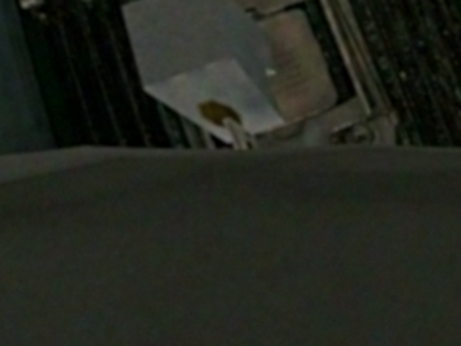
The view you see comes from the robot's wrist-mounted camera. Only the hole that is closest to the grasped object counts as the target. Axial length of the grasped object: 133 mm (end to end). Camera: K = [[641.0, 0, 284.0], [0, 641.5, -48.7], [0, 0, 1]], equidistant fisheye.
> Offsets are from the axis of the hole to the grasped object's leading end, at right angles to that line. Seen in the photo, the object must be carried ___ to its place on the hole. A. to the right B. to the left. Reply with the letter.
B

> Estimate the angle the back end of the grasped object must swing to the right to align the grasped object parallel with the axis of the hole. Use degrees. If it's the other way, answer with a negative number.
-6

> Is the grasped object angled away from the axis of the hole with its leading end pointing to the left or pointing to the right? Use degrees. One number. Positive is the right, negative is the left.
-6

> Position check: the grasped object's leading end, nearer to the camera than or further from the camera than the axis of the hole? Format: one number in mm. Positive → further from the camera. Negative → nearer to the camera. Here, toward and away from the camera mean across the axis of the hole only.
-13
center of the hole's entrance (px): [222, 116]
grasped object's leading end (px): [239, 128]
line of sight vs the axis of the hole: 77°
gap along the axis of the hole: 7 mm
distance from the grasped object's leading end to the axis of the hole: 13 mm
